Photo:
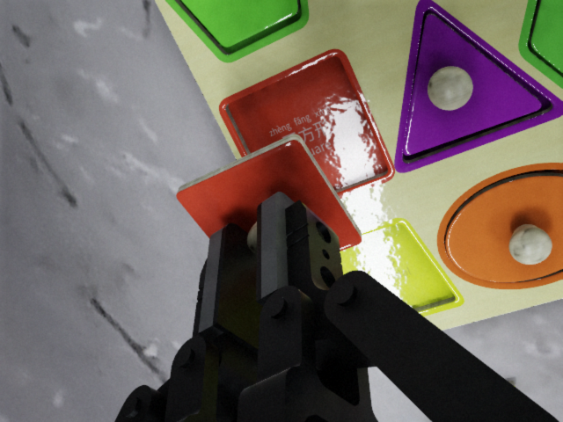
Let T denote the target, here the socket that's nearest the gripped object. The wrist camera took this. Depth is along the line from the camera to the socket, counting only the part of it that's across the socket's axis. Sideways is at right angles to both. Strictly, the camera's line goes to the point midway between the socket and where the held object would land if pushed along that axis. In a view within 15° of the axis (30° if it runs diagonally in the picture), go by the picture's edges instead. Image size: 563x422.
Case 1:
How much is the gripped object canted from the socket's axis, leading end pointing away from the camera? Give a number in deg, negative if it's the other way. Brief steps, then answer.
Leading end at [271, 212]
10 mm back along its center line: [268, 233]
If it were straight, that would be at [263, 225]
The difference has a component of 4.5 px further from the camera
At about 3.05 px/mm, that's 4.5 / 3.05 = 1.5 mm
Its tail end leans asin(1.5 / 10) = 9° that way, so its leading end points nearer to the camera
=> -9
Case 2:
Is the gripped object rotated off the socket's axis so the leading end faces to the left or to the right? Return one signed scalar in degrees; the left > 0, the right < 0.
14
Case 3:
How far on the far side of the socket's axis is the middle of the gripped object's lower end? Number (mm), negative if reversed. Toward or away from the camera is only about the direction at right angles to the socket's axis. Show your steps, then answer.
Leading end at [271, 212], socket at [305, 139]
Gap along the axis ≈ 36.6 mm
Pushed straight in, it lands at [294, 171]
Its miss has a component of 32.5 px further from the camera
Scale that way ≈ 2.67 px/mm
Offset = 32.5 / 2.67 = 12.2 mm
=> 12.2
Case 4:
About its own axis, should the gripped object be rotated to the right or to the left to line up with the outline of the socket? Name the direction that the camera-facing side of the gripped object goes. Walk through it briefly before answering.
Across its leading end, its midline runs from [214, 235] to [332, 186]
Matched to the socket, that would run from [212, 234] to [333, 188]
So it's rolled about 2° to the left
=> right
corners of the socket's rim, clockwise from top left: [222, 106], [338, 53], [390, 174], [277, 215]
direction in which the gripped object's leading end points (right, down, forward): [0.07, -0.61, 0.79]
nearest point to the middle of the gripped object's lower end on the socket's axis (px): [283, 176]
